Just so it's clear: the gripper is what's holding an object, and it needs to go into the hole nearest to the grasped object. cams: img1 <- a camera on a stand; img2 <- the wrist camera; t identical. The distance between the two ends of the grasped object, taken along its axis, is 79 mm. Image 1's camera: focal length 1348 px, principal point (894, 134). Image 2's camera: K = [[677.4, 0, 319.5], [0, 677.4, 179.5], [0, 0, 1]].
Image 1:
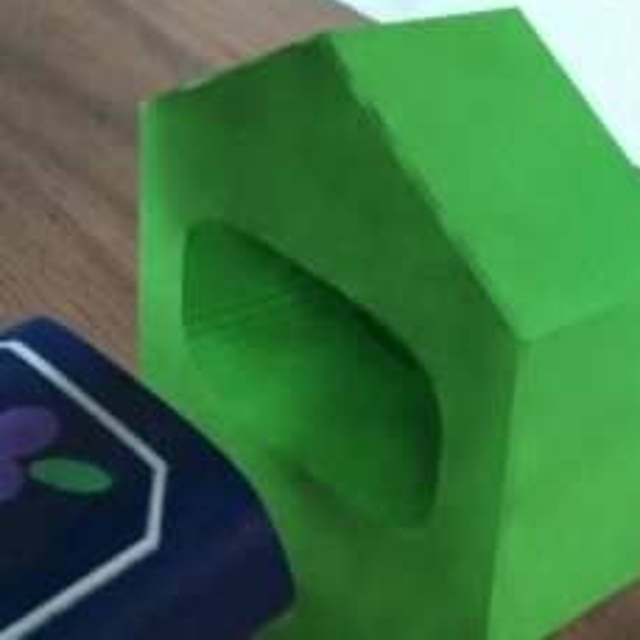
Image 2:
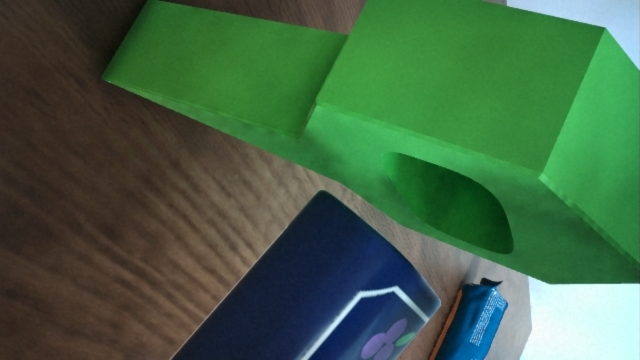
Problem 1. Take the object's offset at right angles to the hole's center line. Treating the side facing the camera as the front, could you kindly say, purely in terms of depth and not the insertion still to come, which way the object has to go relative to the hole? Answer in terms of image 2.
Toward the back
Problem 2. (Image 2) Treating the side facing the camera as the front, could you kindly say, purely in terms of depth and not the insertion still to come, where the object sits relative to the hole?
In front of it
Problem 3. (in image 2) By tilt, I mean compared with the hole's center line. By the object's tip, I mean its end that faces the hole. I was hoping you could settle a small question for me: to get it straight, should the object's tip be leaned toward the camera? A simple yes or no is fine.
No
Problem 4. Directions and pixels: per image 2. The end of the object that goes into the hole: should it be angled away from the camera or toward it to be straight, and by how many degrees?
Away from the camera, 5°
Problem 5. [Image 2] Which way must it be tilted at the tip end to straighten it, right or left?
left
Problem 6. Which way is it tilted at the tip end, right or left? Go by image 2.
right
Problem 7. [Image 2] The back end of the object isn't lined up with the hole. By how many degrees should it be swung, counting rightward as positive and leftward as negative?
+15°
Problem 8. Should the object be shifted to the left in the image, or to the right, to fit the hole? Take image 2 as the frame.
It should be shifted to the right.
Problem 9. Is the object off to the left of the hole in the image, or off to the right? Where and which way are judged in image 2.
It's off to the left.
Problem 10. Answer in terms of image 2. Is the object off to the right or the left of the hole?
It's off to the left.
